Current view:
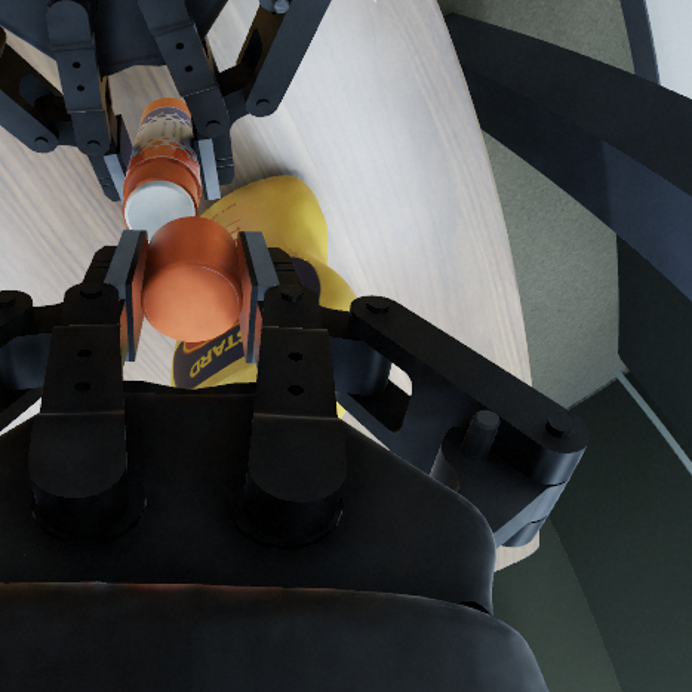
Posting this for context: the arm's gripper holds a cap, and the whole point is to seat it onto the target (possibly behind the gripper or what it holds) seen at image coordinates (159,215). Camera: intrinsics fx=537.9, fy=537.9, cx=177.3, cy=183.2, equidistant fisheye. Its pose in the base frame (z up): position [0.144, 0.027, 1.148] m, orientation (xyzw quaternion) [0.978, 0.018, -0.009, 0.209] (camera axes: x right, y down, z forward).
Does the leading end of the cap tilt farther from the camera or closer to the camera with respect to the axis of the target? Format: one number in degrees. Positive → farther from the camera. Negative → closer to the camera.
0

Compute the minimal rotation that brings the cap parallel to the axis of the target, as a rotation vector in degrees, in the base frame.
[0, 0, 0]

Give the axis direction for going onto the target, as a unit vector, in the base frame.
[0.00, 0.00, -1.00]

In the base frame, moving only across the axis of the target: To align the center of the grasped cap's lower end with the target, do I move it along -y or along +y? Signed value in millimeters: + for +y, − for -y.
5.2

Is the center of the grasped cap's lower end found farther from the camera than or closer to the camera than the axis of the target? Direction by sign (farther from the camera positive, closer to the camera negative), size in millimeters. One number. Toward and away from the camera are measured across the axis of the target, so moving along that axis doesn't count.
5.0

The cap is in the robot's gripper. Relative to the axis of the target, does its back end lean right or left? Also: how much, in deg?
0°

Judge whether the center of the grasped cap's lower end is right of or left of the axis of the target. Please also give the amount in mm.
11.0 mm right

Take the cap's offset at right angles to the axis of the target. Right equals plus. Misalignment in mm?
11.0 mm
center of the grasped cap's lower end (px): x=192, y=256
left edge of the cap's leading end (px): x=146, y=253
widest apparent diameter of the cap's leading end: 91 px
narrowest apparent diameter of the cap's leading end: 77 px
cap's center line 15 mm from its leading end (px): x=192, y=284
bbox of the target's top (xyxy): [124, 183, 194, 245]
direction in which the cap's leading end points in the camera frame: [0.03, -0.41, 0.91]
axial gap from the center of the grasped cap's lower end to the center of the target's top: 15.6 mm
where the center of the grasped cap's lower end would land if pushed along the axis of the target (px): x=192, y=231
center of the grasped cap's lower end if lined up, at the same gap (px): x=156, y=240
